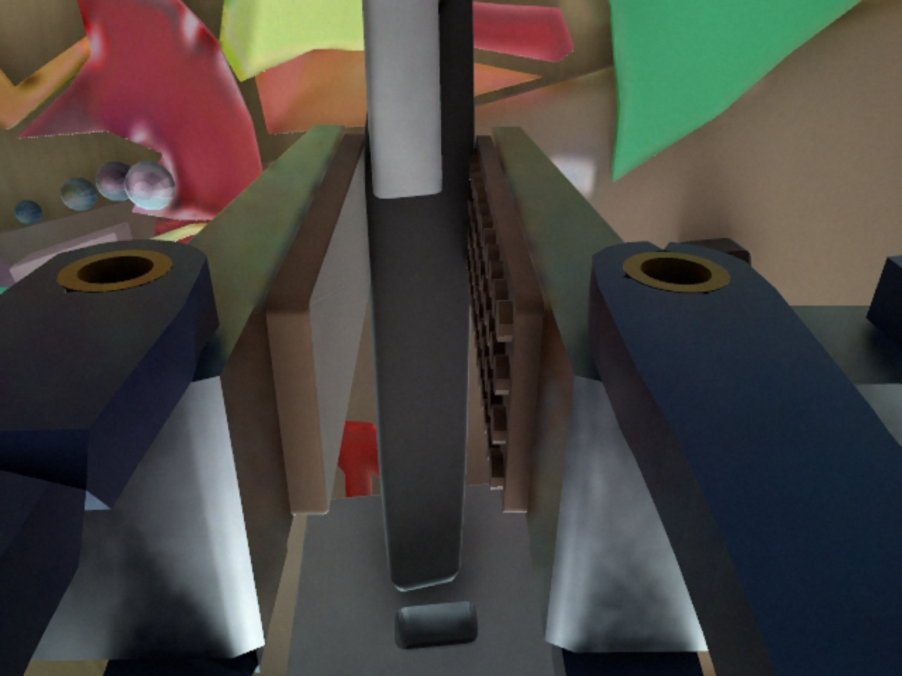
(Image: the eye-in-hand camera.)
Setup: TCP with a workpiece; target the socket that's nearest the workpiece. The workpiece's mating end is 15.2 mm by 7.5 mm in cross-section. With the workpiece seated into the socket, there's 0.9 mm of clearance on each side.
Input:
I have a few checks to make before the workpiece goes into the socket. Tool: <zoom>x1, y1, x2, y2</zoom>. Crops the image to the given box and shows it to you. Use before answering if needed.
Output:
<zoom>240, 306, 610, 676</zoom>
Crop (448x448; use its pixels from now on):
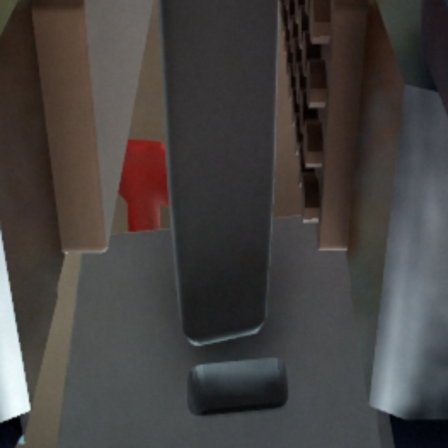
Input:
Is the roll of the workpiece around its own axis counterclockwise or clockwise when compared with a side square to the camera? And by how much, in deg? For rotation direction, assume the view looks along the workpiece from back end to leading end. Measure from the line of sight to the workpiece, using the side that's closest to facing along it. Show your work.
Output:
Across its leading end, its midline runs from (185,332) to (259,317)
Square to the camera, that would run from (184,326) to (260,324)
So it's rolled about 11° counterclockwise
Answer: 11° counterclockwise
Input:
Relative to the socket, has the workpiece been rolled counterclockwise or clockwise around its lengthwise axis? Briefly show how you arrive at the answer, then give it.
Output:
Across its leading end, its midline runs from (185,332) to (259,317)
Matched to the socket, that would run from (184,326) to (260,323)
So it's rolled about 10° counterclockwise
Answer: counterclockwise
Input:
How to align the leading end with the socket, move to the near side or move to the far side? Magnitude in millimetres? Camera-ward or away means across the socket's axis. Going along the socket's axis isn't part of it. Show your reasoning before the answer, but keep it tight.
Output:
Leading end at (222,325), socket at (237,386)
Gap along the axis ≈ 2.7 mm
Pushed straight in, it lands at (224,334)
Its miss has a component of 53.6 px to the far side
Scale that way ≈ 5.12 px/mm
Offset = 53.6 / 5.12 = 10.5 mm
Answer: 10.5 mm to the near side
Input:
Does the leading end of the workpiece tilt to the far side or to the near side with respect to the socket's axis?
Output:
far side
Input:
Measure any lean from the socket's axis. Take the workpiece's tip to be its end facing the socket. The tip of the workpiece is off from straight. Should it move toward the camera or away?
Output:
toward
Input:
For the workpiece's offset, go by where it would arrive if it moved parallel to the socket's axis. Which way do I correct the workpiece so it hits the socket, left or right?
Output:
right
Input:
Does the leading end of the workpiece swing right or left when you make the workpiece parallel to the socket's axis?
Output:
right
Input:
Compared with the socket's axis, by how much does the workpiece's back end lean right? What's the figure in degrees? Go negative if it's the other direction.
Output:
5
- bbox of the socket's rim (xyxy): [187, 356, 290, 417]
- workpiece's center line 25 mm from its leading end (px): (221,234)
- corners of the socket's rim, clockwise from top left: (187,365), (285,356), (290,407), (187,417)
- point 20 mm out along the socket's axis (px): (225,316)
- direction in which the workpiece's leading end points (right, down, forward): [-0.02, 0.79, 0.62]
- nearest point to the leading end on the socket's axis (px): (235,377)
